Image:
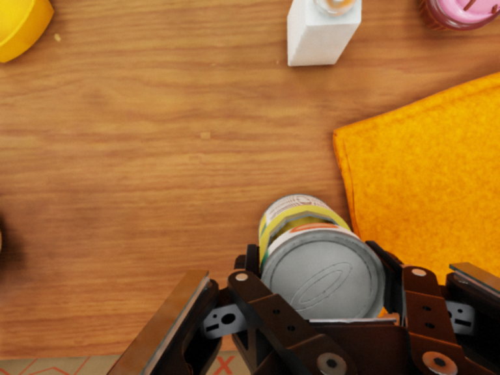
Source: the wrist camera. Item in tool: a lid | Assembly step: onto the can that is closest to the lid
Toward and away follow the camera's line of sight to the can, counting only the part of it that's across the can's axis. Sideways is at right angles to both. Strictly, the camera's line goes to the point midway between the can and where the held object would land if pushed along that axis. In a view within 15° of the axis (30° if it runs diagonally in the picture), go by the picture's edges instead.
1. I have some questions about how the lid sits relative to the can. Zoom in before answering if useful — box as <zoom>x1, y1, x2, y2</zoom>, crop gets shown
<zoom>230, 160, 440, 370</zoom>
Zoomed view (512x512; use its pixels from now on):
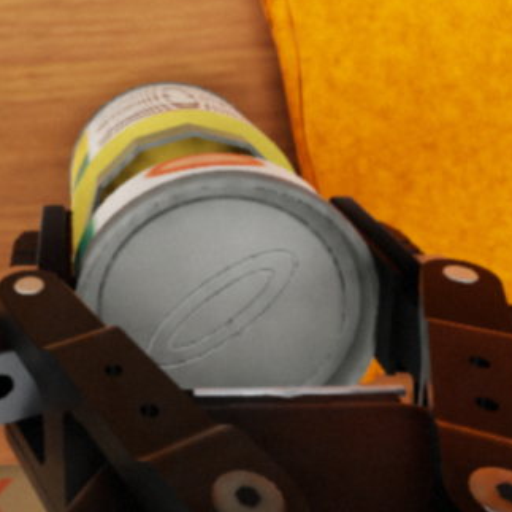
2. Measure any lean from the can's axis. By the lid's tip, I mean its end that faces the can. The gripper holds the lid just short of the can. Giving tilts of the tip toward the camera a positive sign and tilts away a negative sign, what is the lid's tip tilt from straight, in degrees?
+4.4°
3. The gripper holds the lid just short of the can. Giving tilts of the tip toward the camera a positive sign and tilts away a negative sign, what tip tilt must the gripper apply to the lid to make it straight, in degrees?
-4.4°
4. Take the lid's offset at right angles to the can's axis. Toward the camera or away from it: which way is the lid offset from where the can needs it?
Away
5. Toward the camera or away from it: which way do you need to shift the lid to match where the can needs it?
Toward
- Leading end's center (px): (210, 285)
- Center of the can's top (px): (194, 237)
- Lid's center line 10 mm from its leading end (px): (220, 311)
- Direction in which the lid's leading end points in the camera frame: [0.03, -0.22, 0.97]
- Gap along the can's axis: 21 mm
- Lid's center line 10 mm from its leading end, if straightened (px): (220, 307)
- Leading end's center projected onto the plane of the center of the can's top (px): (193, 246)
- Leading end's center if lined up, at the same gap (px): (211, 275)
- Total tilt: 4.7°
